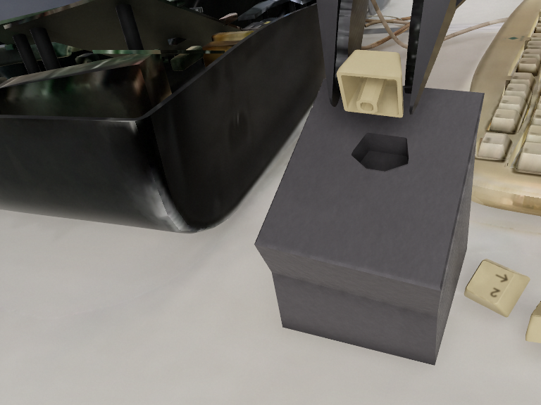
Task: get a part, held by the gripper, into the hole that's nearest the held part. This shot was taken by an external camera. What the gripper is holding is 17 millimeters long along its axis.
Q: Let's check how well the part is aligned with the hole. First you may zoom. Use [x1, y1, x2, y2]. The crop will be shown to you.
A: [260, 0, 460, 200]
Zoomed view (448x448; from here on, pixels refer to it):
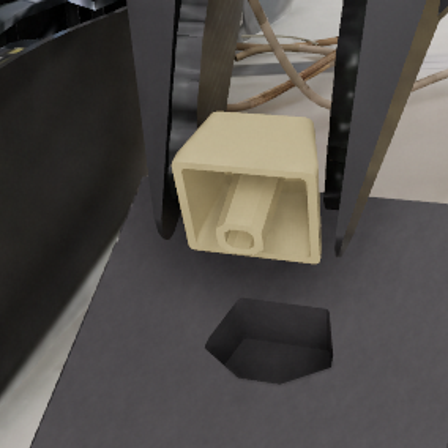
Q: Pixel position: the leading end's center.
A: (258, 242)
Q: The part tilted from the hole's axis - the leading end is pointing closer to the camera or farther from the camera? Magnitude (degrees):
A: farther, 3°
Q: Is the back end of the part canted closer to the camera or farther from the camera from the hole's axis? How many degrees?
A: closer, 3°
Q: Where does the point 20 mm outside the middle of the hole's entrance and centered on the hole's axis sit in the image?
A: (263, 248)
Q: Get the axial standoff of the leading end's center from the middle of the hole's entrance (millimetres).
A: 20.5 mm
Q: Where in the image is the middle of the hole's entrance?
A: (271, 341)
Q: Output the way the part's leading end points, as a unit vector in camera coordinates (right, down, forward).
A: [0.26, 0.46, 0.85]
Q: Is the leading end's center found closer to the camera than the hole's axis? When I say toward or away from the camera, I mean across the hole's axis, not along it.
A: no
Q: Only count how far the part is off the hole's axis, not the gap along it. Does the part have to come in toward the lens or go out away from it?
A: in
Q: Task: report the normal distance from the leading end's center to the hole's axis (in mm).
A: 1.0 mm
